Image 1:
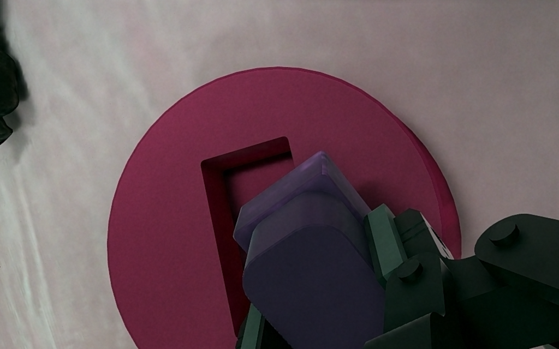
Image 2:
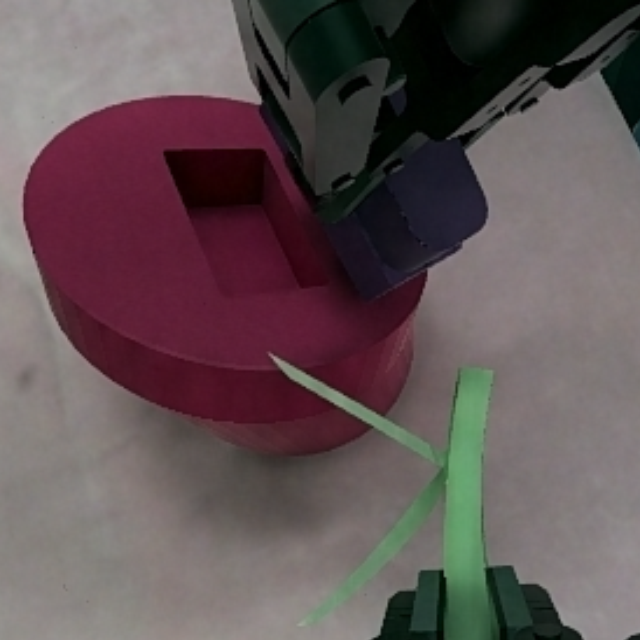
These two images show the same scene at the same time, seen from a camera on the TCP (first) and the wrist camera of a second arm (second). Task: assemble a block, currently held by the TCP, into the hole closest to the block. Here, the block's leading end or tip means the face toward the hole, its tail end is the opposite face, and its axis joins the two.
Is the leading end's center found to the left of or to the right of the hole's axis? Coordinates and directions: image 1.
Right
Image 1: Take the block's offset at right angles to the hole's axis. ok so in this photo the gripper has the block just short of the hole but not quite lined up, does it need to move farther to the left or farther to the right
farther to the left
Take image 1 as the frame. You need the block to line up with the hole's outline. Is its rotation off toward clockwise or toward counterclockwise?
It's off toward counterclockwise.
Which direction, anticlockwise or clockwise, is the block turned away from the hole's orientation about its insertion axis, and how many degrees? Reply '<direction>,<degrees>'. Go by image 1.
anticlockwise,20.1
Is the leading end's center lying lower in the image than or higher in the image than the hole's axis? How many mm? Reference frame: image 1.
Lower, 7.2 mm
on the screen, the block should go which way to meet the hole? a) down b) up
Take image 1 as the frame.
b
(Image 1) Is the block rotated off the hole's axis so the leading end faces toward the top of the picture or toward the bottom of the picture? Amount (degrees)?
Up, 28.4°
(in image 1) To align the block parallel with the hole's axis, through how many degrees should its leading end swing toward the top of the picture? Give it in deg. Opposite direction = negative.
-28.4
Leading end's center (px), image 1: (342, 255)
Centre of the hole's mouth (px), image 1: (261, 235)
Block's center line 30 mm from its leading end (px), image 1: (349, 312)
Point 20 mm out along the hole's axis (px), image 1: (243, 233)
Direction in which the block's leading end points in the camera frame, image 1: [0.05, -0.34, 0.94]
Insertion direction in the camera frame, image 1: [0.26, 0.15, 0.95]
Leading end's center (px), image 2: (353, 192)
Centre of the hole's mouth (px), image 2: (244, 216)
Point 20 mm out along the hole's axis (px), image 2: (246, 161)
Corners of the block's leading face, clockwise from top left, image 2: (256, 107), (340, 76), (435, 264), (365, 304)
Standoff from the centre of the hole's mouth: 19.2 mm
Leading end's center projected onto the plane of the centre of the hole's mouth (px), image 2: (343, 240)
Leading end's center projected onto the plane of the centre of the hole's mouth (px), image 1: (351, 256)
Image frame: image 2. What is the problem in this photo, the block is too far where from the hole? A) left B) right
B
